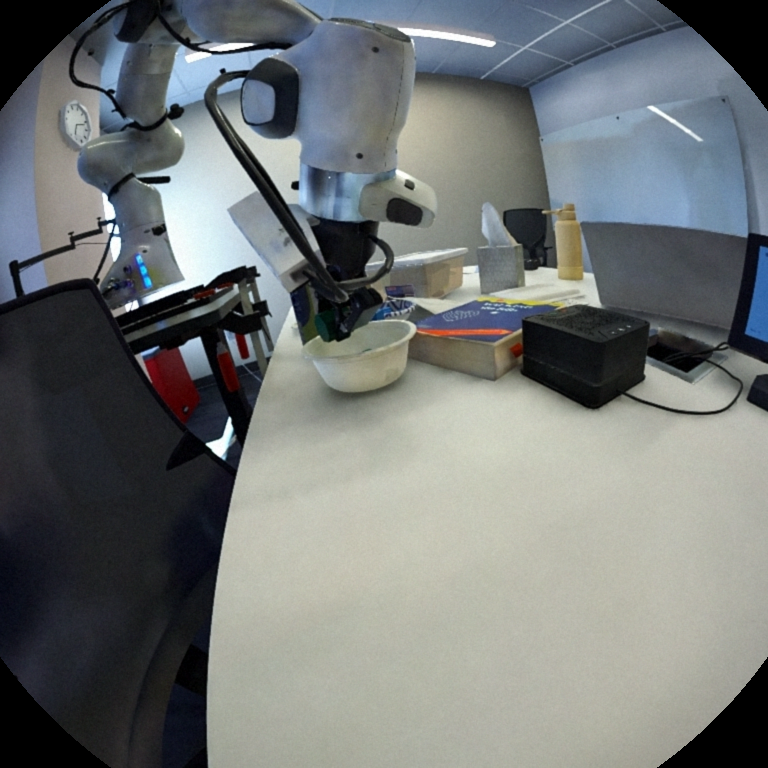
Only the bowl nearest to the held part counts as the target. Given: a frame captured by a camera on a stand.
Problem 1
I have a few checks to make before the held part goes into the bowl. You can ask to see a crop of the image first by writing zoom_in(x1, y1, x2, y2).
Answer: zoom_in(210, 250, 460, 500)
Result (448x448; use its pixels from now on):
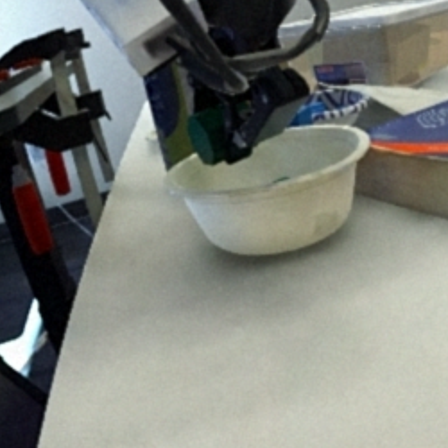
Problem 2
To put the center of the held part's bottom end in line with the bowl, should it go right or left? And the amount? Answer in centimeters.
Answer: 2.43 cm right
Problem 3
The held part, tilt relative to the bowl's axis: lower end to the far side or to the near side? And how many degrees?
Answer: 2° to the near side
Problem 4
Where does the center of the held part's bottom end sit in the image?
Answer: (231, 155)
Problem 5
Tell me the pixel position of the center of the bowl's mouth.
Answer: (265, 155)
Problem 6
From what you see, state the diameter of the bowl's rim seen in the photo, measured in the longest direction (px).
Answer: 189
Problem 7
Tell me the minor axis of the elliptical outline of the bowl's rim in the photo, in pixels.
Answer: 50
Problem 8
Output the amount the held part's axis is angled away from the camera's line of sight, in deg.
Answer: 78
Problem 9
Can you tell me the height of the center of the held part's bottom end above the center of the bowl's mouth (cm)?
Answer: 0.49
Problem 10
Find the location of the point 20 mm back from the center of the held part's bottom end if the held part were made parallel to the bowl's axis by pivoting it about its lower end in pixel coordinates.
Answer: (225, 129)
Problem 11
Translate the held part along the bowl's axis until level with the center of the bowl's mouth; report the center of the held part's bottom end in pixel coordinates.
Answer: (232, 161)
